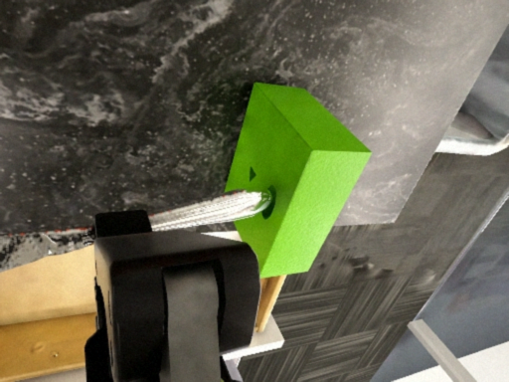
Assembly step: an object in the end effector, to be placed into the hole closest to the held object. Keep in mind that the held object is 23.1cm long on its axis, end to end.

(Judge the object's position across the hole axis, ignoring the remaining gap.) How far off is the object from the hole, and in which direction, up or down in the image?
2.7 mm up
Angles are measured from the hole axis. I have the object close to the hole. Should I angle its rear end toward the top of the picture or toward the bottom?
Top
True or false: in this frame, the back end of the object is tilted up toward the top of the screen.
False
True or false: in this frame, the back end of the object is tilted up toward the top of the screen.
False
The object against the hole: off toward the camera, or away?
toward the camera
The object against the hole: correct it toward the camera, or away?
away
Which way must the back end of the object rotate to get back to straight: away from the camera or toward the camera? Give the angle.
Away from the camera, 8.4°
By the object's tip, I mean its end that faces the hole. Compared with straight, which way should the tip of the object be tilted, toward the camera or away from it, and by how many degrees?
Toward the camera, 8.4°
